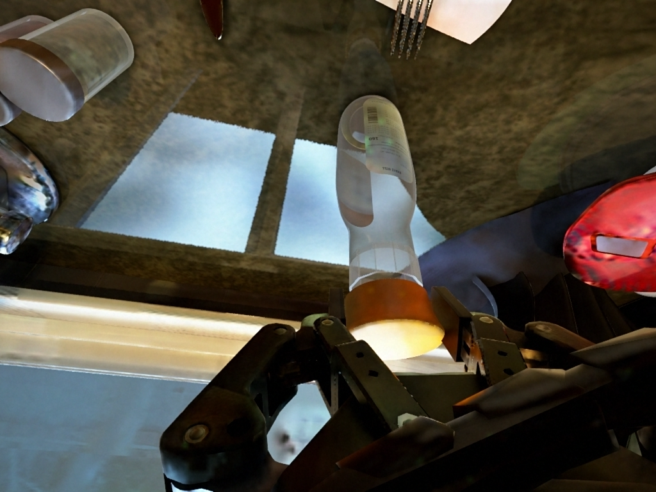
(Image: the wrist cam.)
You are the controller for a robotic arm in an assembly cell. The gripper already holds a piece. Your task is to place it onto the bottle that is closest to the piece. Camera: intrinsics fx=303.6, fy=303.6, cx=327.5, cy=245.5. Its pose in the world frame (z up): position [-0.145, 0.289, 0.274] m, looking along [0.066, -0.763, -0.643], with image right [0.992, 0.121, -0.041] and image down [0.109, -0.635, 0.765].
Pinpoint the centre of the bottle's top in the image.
(385, 291)
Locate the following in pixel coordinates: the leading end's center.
(385, 300)
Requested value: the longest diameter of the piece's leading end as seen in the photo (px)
83
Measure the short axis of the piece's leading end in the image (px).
40
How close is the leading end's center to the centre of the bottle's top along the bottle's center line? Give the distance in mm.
6 mm
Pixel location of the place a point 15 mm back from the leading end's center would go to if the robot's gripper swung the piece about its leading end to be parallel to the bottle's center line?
(387, 325)
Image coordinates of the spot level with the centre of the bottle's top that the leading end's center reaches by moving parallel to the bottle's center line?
(384, 291)
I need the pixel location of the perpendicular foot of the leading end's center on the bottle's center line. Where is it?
(386, 300)
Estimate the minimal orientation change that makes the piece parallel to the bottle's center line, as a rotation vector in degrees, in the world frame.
[-1, -3, 0]
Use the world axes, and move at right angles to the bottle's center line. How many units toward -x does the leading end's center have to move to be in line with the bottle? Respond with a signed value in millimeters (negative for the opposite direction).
0
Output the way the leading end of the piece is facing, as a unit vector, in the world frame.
[-0.04, 0.02, -1.00]
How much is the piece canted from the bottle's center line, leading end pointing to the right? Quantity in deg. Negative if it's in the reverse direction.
-2
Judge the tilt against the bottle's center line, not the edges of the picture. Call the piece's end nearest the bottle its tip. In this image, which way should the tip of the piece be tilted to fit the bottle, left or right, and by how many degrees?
Right, 2 degrees
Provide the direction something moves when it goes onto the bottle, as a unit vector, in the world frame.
[0.00, 0.00, -1.00]
